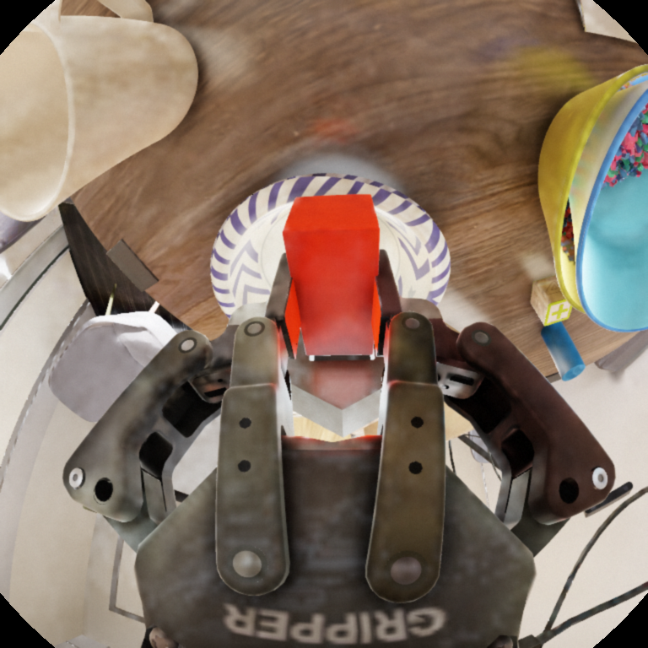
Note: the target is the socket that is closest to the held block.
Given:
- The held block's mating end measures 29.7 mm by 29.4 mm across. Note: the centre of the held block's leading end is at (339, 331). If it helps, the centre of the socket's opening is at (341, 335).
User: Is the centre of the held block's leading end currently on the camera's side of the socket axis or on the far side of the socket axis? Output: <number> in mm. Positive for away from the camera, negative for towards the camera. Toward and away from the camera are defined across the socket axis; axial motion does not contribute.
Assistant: -2.7
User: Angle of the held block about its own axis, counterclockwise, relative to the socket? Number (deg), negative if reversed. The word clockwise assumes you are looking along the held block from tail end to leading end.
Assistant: -2
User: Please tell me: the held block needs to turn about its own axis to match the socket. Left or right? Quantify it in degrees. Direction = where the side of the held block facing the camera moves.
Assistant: Right, 2°
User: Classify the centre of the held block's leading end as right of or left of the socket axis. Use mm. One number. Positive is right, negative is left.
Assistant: -0.8
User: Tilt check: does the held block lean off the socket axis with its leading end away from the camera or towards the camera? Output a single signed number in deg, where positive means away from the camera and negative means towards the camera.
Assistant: -1
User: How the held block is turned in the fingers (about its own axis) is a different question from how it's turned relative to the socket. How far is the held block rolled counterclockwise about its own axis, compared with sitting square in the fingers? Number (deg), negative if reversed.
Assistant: -2
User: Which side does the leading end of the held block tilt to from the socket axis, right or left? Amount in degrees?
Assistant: Right, 1°
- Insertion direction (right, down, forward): [0.07, 0.68, 0.73]
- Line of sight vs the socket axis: 41°
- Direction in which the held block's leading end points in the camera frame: [0.08, 0.70, 0.71]
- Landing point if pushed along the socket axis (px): (339, 339)
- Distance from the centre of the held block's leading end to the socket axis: 2.8 mm
